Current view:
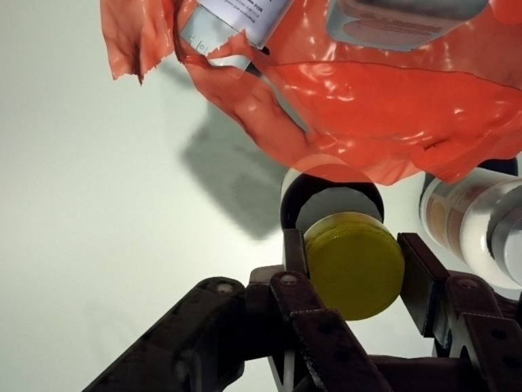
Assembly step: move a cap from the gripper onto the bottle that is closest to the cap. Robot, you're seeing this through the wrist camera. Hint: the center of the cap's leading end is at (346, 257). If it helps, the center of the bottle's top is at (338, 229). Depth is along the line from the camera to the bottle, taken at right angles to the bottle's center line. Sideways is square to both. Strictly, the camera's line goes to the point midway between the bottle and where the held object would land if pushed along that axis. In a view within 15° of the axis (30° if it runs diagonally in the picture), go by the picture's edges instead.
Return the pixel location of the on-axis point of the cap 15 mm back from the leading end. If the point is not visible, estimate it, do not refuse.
(353, 277)
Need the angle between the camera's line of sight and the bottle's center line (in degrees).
16°
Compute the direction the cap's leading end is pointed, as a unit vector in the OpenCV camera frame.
[0.02, -0.35, 0.94]
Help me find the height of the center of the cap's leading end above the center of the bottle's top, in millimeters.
8.1 mm
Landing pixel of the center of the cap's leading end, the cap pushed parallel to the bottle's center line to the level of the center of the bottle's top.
(343, 251)
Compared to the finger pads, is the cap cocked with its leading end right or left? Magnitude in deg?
0°
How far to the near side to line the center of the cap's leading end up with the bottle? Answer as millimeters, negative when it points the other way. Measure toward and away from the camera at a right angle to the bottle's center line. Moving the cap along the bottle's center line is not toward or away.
+9.4
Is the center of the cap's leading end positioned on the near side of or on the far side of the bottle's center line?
Far side
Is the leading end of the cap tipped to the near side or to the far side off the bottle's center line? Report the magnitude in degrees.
Near side, 11°
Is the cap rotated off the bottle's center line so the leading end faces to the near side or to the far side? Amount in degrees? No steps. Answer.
Near side, 11°
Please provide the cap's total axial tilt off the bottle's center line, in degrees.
11°
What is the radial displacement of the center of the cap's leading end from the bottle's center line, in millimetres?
9.7 mm
